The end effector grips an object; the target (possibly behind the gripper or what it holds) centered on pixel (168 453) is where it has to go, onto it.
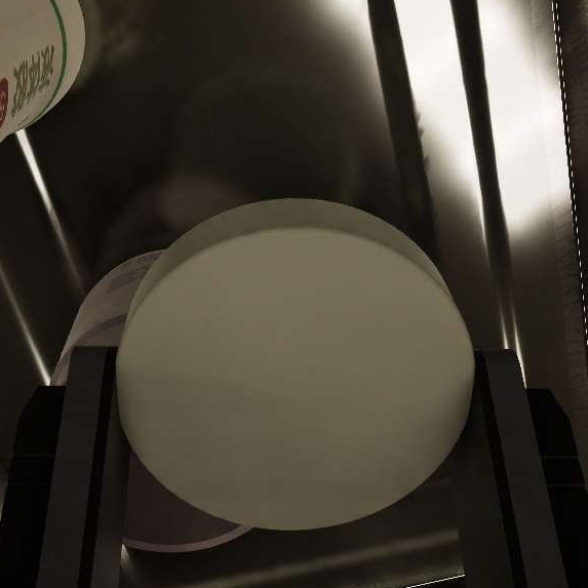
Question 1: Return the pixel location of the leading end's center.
(291, 354)

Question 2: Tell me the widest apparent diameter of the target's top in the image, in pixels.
257 px

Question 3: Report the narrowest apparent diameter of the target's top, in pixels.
210 px

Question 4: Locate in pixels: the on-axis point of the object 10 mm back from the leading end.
(294, 390)

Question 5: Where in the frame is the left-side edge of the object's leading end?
(124, 350)

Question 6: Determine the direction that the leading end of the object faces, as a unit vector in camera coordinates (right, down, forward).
[-0.01, -0.45, 0.89]

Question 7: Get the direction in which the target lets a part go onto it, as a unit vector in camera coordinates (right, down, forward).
[-0.03, -0.42, 0.91]

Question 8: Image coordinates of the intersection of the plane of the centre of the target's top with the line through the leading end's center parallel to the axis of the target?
(288, 337)

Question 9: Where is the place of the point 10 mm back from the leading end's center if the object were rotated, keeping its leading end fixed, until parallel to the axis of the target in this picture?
(295, 388)

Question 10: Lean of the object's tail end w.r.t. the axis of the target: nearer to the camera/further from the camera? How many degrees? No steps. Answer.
Further, 2 degrees

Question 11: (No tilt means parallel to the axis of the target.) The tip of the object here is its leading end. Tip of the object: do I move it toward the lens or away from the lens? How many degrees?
Away from the lens, 2°

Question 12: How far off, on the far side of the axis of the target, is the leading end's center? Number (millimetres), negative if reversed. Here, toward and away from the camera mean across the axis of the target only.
-23.7

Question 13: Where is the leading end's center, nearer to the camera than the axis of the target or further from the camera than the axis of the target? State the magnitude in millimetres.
Nearer, 23.7 mm

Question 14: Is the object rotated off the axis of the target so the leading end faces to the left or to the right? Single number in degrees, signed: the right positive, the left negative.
1

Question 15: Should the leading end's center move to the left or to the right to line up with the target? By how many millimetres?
Left, 20.2 mm

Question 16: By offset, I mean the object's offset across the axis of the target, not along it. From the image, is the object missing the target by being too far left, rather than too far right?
No
